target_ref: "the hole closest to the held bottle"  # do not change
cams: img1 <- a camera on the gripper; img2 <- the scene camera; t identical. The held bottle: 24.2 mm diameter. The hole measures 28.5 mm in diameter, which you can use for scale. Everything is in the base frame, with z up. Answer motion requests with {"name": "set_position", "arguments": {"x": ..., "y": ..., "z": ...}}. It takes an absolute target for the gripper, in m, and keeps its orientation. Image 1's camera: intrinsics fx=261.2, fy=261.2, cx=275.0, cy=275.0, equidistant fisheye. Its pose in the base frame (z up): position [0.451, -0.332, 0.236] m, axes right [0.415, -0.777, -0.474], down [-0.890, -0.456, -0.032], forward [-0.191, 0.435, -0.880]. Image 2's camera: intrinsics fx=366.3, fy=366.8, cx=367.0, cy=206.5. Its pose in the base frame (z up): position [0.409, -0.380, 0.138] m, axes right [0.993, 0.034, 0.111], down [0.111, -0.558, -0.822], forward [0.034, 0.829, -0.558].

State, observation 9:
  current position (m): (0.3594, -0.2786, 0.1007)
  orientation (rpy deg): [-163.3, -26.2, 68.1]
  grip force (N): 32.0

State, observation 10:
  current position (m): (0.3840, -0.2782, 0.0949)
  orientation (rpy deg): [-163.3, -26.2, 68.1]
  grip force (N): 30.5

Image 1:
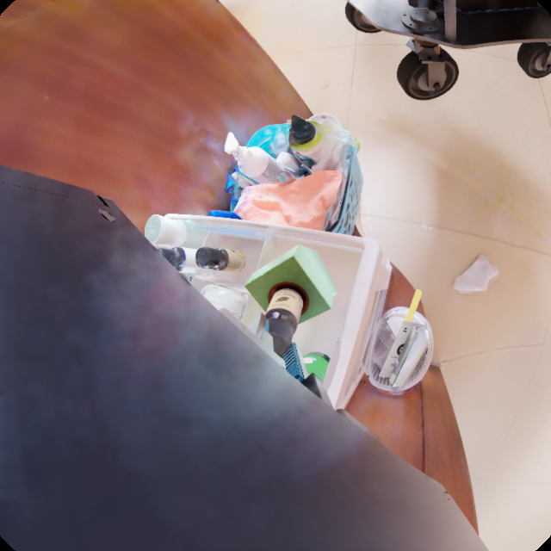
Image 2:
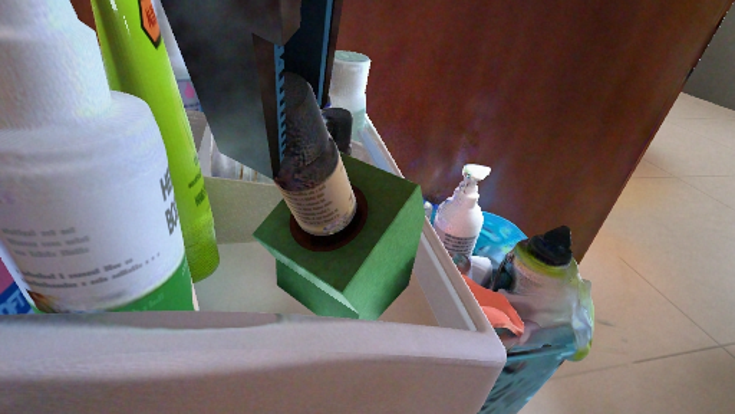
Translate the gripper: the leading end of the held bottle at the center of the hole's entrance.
{"name": "set_position", "arguments": {"x": 0.3845, "y": -0.2770, "z": 0.0921}}
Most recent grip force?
30.5 N
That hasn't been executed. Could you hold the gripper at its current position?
{"name": "set_position", "arguments": {"x": 0.3840, "y": -0.2782, "z": 0.0949}}
